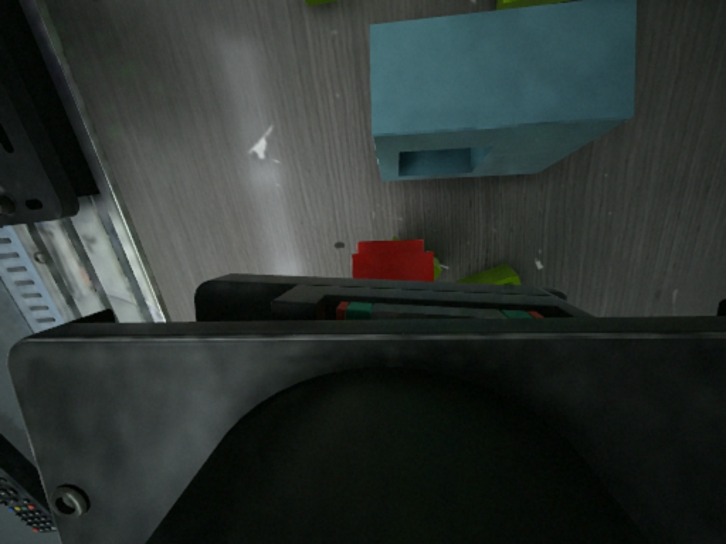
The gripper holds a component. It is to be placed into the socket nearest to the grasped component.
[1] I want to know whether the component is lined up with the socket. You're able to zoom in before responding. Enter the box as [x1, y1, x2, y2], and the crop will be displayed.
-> [190, 0, 560, 370]
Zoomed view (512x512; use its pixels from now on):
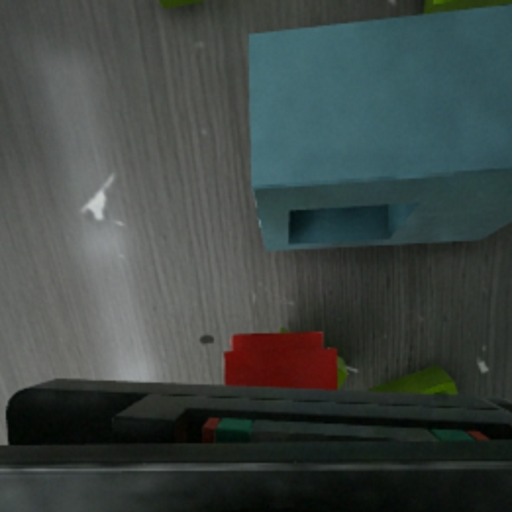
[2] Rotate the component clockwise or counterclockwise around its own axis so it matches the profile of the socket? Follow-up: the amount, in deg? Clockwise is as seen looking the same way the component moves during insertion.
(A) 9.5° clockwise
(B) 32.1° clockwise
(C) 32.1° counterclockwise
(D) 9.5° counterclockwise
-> D
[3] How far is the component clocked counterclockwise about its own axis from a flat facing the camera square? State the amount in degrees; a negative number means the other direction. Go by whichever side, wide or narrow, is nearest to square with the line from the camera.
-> -7.5
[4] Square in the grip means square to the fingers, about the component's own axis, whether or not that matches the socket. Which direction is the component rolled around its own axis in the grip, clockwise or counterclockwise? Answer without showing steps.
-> clockwise
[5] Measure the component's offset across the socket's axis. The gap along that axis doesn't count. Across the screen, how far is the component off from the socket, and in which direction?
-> 22.5 mm to the left
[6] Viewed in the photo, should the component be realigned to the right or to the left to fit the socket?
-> Right
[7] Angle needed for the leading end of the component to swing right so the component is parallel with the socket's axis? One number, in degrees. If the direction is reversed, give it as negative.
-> 0.5
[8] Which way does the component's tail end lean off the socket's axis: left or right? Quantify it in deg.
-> right, 0.5°
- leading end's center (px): [273, 335]
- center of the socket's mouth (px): [345, 226]
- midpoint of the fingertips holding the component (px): [277, 433]
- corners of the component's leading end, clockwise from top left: [232, 333], [325, 331], [306, 336], [230, 338]
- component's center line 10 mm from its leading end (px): [273, 366]
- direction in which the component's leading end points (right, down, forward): [-0.03, -1.00, -0.05]
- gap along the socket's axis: 32.7 mm
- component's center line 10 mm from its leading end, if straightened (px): [273, 366]
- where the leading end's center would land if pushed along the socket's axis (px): [271, 230]
